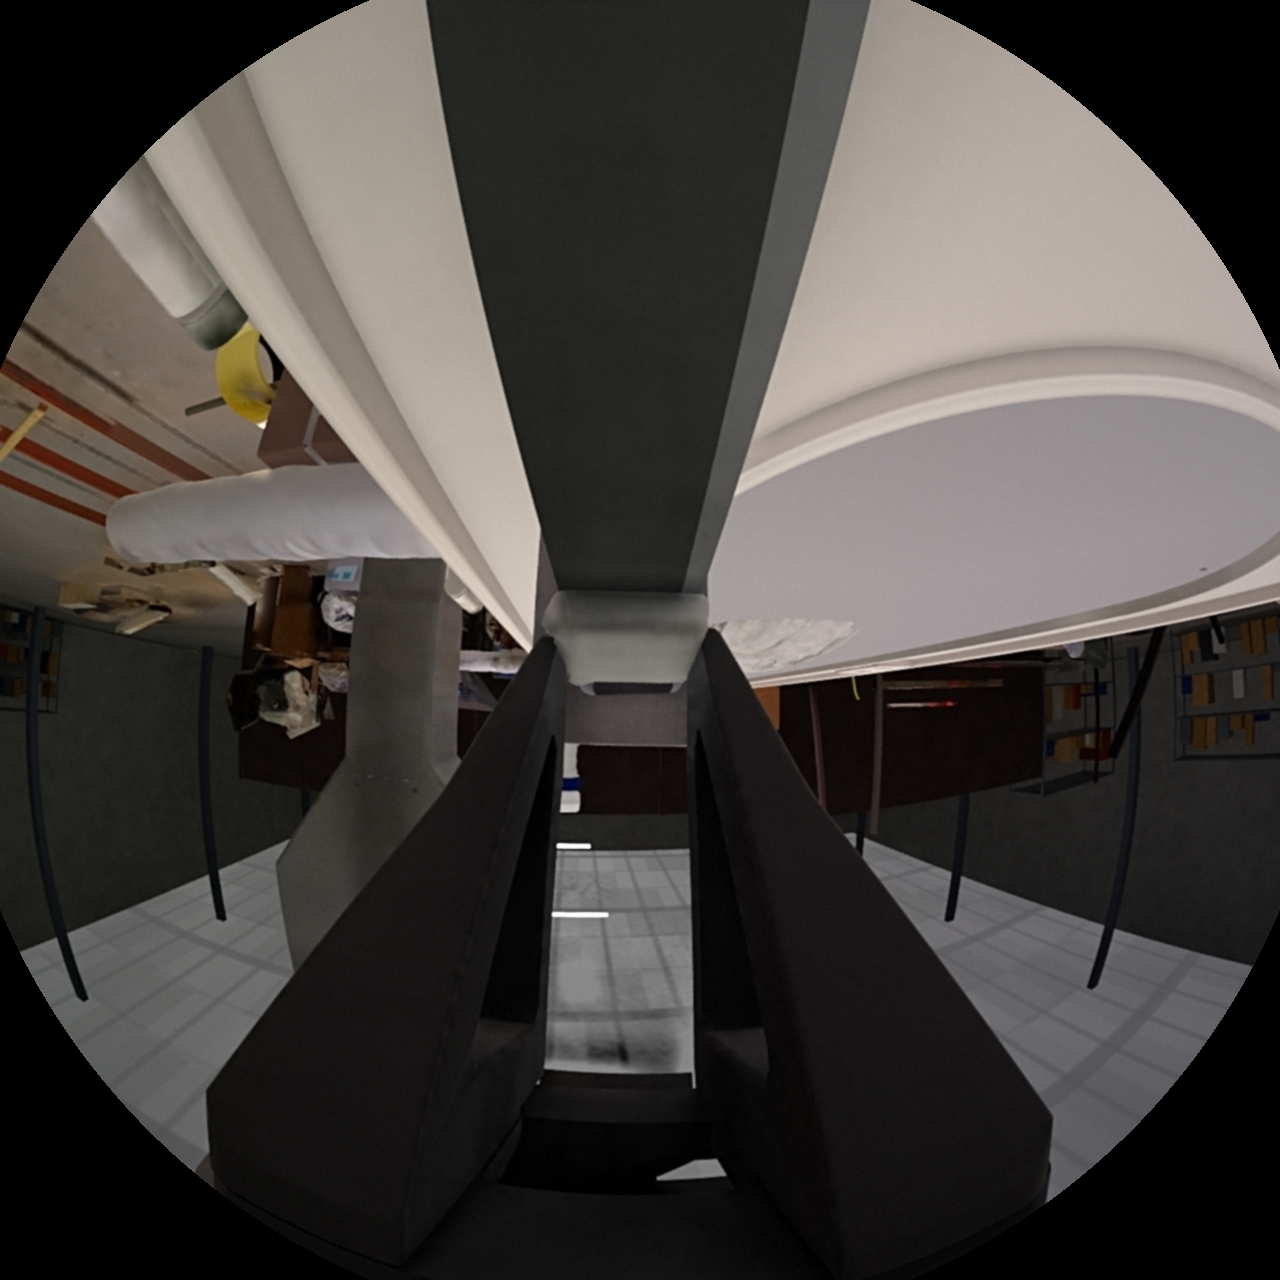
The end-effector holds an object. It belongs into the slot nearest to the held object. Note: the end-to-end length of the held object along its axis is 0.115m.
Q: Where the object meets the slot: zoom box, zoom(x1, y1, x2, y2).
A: zoom(350, 250, 1080, 980)
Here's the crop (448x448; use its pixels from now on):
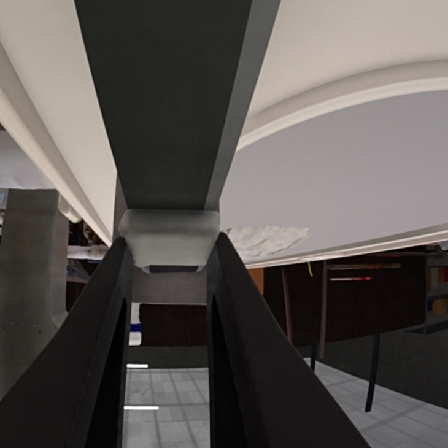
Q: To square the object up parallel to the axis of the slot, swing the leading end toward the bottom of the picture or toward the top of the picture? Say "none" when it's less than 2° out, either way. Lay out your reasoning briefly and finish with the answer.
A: Leading end at (171, 258)
50 mm back along its center line: (173, 157)
If it were straight, that would be at (163, 228)
The difference has a component of 73.5 px toward the top of the picture
At about 7.16 px/mm, that's 73.5 / 7.16 = 10.3 mm
Its back end leans asin(10.3 / 50) = 12° that way, so its leading end points toward the bottom of the picture
Answer: Up
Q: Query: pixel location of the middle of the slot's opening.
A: (172, 262)
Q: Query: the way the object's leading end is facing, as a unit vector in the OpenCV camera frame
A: [-0.03, 0.34, 0.94]
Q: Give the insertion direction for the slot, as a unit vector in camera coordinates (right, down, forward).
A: [0.00, 0.14, 0.99]
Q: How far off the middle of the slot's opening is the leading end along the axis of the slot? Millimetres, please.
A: Hard to tell when looking along the axis: roughly 17 to 29 mm. A look from the side would settle it.
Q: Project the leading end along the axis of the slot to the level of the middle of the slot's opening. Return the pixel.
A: (172, 263)
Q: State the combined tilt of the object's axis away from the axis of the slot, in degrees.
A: 12°
